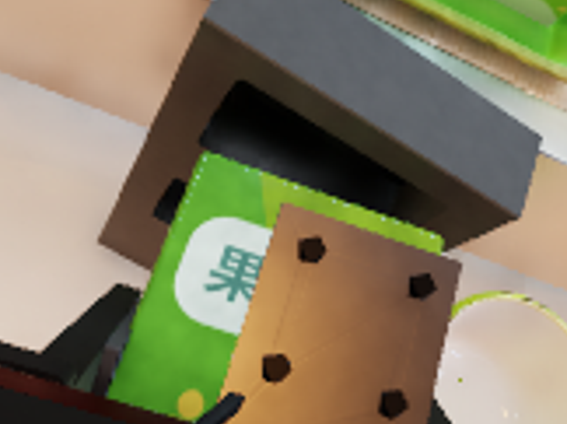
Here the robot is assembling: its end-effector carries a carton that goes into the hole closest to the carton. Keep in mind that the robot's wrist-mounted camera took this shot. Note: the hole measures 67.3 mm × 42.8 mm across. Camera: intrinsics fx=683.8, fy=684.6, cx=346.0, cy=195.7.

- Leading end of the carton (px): [308, 224]
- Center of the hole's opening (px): [316, 173]
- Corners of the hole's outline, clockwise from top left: [237, 75], [452, 208], [377, 249], [194, 142]
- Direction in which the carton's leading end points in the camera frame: [0.23, -0.84, 0.49]
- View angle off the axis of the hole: 60.3°
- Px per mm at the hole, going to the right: 3.5
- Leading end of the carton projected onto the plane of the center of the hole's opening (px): [328, 178]

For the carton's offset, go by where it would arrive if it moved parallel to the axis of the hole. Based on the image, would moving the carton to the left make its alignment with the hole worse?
No

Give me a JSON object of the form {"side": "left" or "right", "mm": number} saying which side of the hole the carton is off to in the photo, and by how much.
{"side": "right", "mm": 4}

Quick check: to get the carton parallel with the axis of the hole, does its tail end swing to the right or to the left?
Left

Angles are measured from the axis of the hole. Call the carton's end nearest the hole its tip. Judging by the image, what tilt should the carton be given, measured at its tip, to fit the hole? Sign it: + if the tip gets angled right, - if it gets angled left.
6.8°

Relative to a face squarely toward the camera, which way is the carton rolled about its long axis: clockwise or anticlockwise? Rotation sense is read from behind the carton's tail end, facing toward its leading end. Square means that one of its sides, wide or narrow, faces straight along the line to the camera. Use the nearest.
Clockwise

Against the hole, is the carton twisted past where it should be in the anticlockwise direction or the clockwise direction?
anticlockwise

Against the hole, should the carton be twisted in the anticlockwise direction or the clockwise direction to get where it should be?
clockwise
